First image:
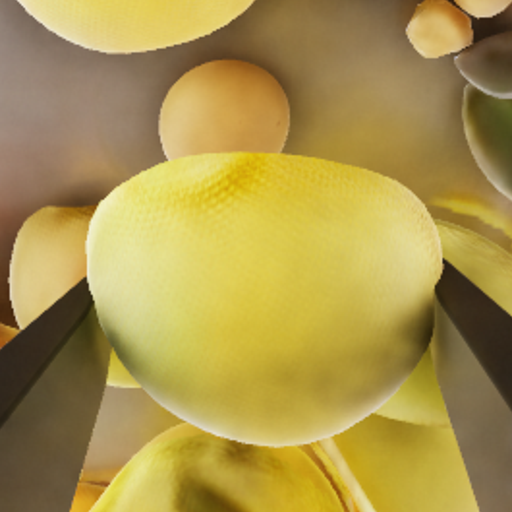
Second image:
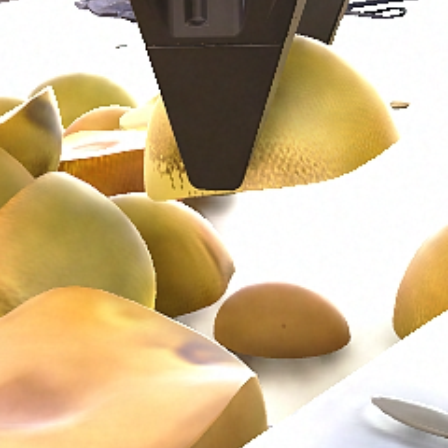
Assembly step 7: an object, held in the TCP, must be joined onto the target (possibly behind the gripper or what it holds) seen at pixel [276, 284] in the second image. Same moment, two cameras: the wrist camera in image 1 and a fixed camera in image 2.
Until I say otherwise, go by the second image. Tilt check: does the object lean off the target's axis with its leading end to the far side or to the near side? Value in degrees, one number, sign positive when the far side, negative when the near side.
-3

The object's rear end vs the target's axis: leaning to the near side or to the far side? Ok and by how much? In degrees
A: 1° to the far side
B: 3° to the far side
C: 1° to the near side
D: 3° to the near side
B

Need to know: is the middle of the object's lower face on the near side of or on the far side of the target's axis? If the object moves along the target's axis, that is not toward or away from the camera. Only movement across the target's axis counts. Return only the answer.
near side

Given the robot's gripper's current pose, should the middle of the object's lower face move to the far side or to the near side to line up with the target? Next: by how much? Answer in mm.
far side, 8 mm

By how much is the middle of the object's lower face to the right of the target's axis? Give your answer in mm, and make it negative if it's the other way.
0

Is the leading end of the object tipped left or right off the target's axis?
right

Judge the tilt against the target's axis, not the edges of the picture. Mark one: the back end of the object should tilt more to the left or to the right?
right
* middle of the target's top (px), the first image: [223, 158]
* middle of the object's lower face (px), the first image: [261, 257]
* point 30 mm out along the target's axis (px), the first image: [219, 260]
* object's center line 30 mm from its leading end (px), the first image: [262, 416]
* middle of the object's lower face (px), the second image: [269, 167]
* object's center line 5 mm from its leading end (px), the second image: [265, 147]
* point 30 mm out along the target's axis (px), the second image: [267, 167]
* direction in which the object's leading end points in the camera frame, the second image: [0.22, 0.97, 0.13]
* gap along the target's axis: 32 mm
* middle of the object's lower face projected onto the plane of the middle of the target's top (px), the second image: [278, 295]
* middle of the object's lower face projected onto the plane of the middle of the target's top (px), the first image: [258, 148]
